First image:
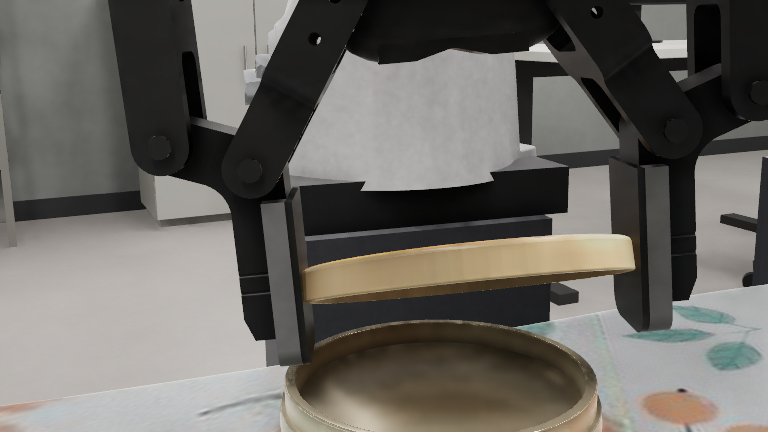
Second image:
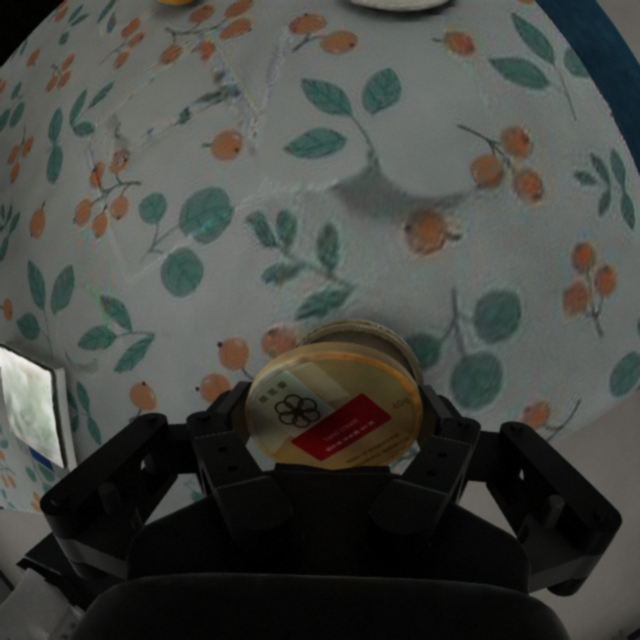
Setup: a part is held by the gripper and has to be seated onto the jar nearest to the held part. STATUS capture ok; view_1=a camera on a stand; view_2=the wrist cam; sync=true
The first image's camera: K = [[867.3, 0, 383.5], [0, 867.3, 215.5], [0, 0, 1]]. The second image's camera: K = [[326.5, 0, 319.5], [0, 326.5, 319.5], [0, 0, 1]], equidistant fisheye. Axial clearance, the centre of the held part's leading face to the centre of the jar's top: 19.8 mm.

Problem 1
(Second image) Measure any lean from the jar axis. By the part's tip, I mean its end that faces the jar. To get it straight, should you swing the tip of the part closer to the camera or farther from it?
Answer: farther

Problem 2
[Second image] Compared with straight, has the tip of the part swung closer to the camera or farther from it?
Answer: closer

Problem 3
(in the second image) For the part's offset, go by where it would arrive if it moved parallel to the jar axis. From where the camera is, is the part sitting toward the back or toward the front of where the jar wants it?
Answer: back

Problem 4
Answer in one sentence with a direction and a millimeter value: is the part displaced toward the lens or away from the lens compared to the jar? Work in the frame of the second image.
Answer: It is displaced 1 mm away from the lens.

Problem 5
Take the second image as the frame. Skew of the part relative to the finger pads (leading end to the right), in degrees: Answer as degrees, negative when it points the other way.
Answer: 0

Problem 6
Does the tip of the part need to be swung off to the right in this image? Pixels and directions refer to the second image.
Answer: Yes.

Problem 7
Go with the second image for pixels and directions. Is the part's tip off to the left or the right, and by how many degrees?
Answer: The left, 6°
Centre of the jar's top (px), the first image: [439, 370]
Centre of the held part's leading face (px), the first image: [466, 287]
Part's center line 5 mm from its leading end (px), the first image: [464, 266]
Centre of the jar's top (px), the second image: [350, 398]
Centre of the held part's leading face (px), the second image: [334, 415]
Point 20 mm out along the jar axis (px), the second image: [349, 415]
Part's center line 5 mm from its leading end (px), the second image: [333, 423]
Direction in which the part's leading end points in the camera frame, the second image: [0.05, -0.46, 0.89]
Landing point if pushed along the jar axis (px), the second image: [337, 399]
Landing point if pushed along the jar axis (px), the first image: [466, 369]

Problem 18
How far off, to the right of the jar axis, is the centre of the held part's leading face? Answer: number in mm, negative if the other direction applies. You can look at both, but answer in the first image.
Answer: 6

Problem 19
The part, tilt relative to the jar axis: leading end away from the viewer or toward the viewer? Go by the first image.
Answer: Toward

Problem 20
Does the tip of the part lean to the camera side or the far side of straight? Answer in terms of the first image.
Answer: It leans to the camera side, by 19°.

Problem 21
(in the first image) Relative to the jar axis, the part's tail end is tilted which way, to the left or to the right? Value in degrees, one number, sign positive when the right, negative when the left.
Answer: -6

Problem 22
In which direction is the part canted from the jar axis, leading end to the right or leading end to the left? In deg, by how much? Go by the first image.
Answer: Right, 6°
